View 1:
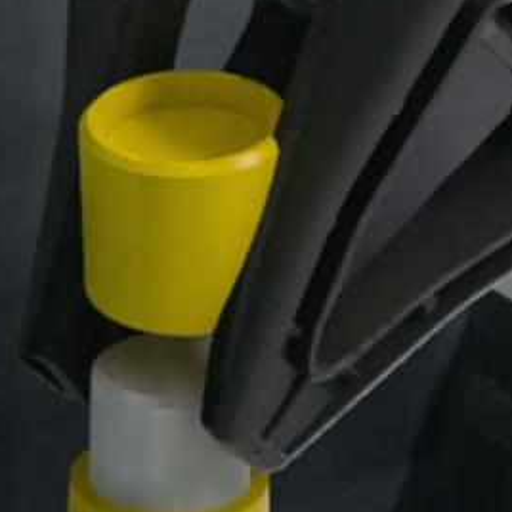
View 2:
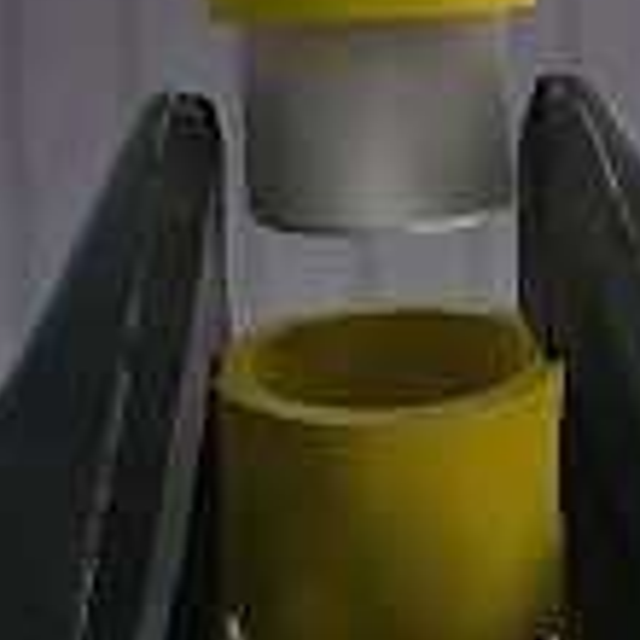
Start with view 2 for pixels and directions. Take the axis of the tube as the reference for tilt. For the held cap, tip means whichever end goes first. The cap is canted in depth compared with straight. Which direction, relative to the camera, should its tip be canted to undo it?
Away from the camera
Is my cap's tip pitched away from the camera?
No.
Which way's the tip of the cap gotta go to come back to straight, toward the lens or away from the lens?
Away
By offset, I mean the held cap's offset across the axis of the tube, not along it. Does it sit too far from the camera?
No.
